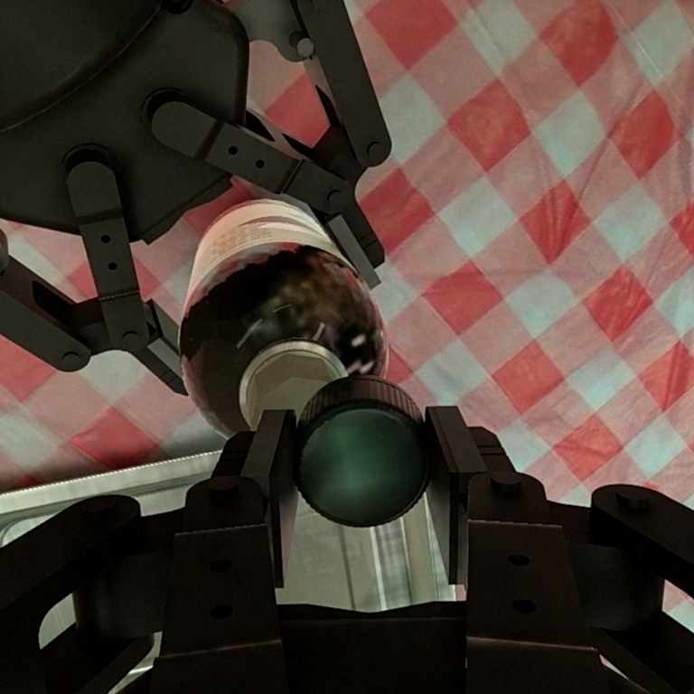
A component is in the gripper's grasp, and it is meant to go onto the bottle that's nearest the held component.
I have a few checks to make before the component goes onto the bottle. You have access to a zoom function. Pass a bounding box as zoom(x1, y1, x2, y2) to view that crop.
zoom(130, 230, 510, 610)
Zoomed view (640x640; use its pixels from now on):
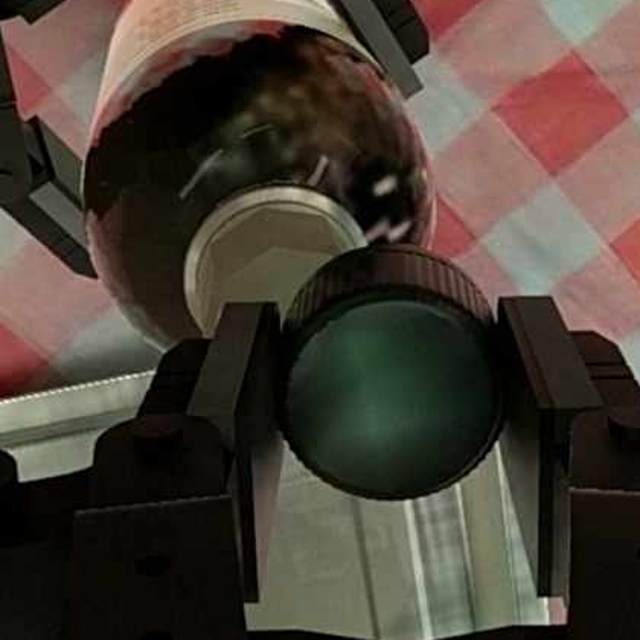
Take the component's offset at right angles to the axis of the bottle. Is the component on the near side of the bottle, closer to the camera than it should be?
No
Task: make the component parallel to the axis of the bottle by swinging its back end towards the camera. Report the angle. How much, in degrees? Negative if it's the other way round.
-5
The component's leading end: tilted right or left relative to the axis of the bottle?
right
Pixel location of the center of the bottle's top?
(289, 317)
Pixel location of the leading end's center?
(389, 346)
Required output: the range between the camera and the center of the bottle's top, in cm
17.0 cm
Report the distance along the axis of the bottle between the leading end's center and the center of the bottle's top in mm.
8 mm
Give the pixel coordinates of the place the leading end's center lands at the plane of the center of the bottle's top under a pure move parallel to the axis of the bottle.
(379, 321)
